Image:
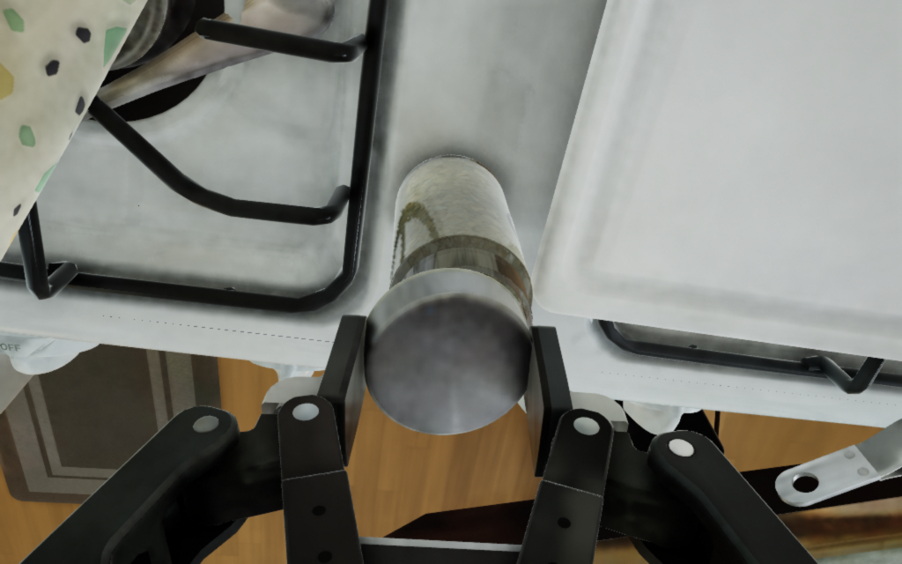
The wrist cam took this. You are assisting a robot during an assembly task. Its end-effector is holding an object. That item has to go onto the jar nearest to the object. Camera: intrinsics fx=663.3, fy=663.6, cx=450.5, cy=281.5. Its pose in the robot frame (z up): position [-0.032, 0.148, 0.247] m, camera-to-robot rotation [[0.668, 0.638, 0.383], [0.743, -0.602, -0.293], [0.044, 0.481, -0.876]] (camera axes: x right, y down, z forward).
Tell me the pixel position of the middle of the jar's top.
[464, 327]
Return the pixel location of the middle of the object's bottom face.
[445, 340]
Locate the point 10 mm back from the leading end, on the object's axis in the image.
[449, 361]
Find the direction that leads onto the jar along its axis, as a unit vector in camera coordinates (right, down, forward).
[-0.04, -0.48, 0.88]
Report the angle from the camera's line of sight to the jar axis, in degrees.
33°
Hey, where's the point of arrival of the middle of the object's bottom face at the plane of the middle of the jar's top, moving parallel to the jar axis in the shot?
[444, 334]
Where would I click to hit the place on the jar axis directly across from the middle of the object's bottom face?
[464, 333]
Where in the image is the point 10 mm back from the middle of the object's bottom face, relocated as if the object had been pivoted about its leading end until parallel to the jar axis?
[446, 361]
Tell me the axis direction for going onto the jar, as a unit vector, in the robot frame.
[0.00, 0.00, -1.00]
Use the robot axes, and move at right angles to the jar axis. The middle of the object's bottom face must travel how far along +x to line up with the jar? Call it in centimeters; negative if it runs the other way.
0.19
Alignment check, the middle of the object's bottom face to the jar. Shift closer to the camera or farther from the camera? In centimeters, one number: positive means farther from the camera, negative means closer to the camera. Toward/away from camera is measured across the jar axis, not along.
-0.19
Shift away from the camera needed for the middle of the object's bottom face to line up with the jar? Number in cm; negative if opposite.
-0.19
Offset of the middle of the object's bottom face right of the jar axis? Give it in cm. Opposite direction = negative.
-0.55
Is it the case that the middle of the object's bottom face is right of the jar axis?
No
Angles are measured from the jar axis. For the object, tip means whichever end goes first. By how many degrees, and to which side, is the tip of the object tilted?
4° to the left
